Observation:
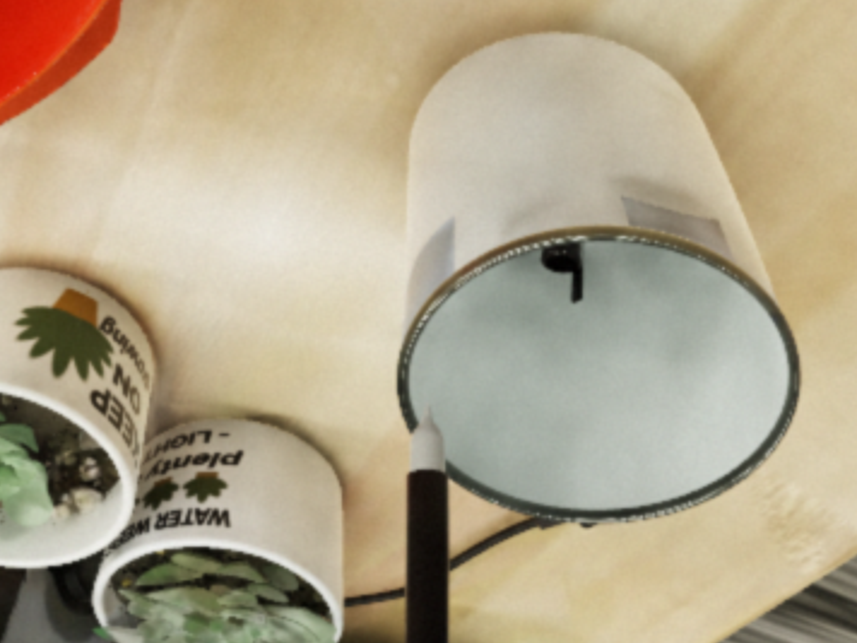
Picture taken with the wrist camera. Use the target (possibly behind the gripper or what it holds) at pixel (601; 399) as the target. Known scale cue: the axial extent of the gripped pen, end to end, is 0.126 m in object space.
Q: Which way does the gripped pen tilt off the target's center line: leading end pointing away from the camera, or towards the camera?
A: towards

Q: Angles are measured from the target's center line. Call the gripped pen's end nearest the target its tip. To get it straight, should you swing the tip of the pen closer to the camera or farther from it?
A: farther

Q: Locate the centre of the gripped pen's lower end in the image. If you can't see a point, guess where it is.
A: [427, 403]

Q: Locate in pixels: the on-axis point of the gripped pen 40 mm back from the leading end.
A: [426, 612]

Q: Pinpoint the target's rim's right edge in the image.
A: [790, 404]

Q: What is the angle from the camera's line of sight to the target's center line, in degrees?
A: 44°

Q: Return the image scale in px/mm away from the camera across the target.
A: 3.9

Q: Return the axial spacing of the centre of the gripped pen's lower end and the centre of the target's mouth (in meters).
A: 0.0027 m

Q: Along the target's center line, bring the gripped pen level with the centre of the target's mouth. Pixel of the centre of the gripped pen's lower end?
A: [427, 393]

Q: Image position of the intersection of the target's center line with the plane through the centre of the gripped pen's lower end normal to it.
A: [603, 409]

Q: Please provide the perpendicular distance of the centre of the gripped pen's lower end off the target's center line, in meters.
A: 0.0315 m
